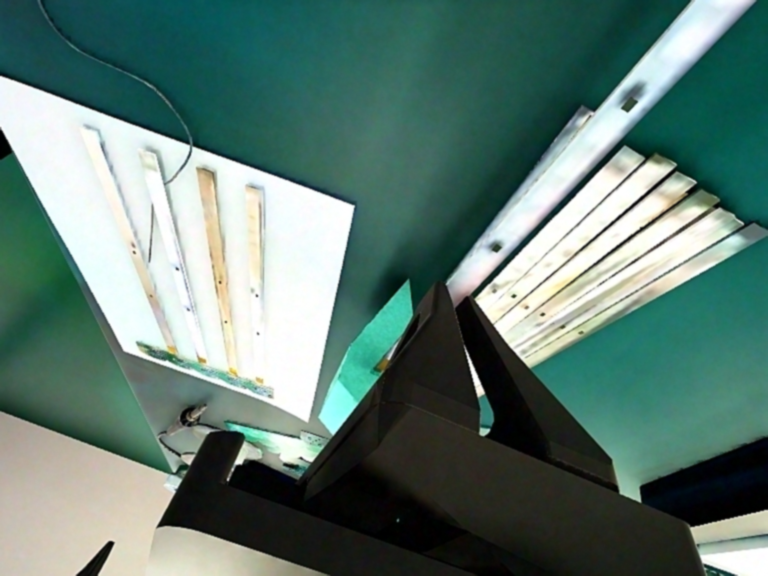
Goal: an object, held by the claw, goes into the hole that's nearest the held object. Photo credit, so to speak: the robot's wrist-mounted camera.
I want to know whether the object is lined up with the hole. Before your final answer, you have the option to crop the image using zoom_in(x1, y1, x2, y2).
zoom_in(320, 330, 420, 430)
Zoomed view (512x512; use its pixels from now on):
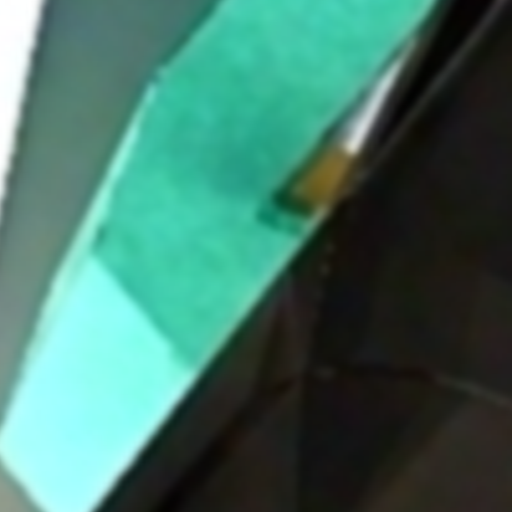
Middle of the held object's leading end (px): (314, 216)
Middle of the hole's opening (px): (308, 229)
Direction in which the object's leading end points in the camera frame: [-0.39, 0.56, 0.73]
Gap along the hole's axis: 2.2 mm
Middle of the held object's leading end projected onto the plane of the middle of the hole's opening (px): (308, 226)
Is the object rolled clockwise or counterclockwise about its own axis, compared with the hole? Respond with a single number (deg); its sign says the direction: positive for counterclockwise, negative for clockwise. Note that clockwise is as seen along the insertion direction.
2
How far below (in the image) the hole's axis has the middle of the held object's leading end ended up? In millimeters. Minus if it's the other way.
-0.3
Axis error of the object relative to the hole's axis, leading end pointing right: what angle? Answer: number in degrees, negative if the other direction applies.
-6
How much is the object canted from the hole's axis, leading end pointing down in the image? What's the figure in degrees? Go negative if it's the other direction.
1
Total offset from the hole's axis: 0.3 mm
